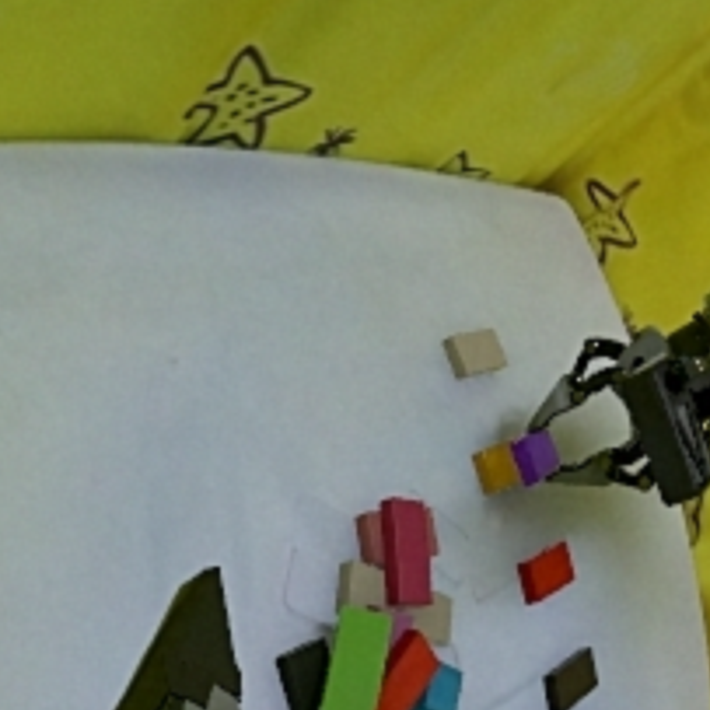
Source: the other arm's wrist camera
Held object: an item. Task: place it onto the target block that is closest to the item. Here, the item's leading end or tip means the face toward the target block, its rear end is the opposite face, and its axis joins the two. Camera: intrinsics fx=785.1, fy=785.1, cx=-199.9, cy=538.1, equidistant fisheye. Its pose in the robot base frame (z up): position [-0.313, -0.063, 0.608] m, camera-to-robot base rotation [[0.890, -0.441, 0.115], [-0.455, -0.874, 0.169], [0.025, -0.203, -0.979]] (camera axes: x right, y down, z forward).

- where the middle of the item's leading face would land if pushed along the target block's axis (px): (508, 466)

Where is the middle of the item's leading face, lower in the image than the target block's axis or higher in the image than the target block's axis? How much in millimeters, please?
Can't tell exactly from this view: somewhere between 2 mm higher and 9 mm lower. A closer look or another angle would help.

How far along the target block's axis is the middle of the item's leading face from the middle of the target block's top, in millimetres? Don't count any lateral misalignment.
Unclear from this far: about 9 to 72 mm. A closer look would settle it.
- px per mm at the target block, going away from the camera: 0.7

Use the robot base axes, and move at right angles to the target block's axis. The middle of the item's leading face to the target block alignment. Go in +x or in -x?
+x

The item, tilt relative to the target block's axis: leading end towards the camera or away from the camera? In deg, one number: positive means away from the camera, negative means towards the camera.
-12

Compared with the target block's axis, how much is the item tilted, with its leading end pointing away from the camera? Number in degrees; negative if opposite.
-12

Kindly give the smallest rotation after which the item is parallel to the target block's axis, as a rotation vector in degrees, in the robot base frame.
[-1, -13, 0]
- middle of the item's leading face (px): (528, 458)

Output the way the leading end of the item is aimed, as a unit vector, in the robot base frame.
[-0.22, 0.01, -0.98]

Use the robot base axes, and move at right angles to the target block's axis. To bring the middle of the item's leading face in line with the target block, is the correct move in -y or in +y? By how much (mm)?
Unclear from this view: probably between 8 mm -y and 3 mm +y. I'd look again from closer, or from another side.
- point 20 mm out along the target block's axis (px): (540, 450)
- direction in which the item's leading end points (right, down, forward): [-0.23, 0.28, 0.93]
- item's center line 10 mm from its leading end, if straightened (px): (539, 453)

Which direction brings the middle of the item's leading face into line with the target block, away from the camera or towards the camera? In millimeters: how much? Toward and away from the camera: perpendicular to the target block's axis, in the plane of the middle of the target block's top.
Hard to tell from this view: probably between 2 mm away and 23 mm away. A closer look or another angle would help.
